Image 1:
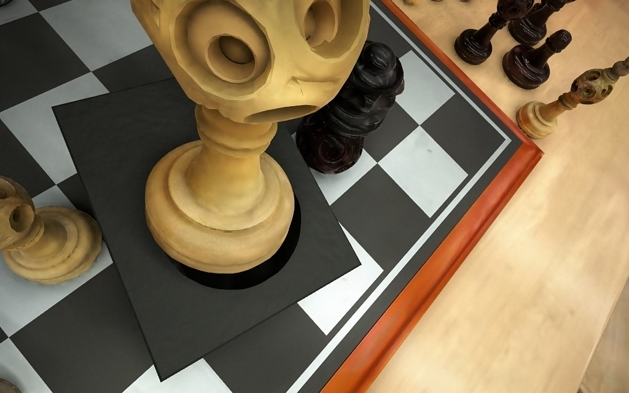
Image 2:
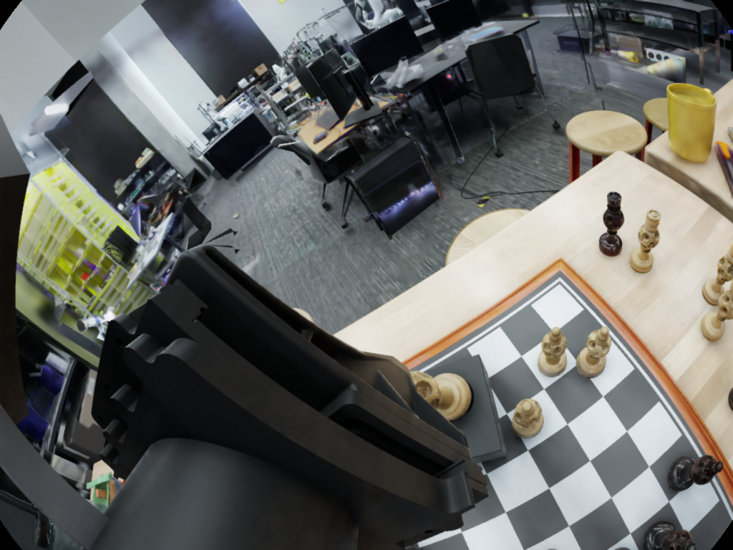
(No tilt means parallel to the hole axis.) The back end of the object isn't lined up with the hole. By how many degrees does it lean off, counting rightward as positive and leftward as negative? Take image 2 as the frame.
-11°
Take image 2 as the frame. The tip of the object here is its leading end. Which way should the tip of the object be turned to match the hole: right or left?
Left
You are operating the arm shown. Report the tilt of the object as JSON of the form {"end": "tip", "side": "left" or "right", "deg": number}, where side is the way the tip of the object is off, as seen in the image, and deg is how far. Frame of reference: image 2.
{"end": "tip", "side": "right", "deg": 11}
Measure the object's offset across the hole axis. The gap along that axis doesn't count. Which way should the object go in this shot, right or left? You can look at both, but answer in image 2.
It should go left.
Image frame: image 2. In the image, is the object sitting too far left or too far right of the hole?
Right
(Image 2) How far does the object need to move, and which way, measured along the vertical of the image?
1 mm toward the top
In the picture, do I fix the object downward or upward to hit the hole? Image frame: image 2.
Fix it upward in the picture.
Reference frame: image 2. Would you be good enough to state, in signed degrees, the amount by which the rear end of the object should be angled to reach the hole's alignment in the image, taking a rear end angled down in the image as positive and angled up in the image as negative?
-12°
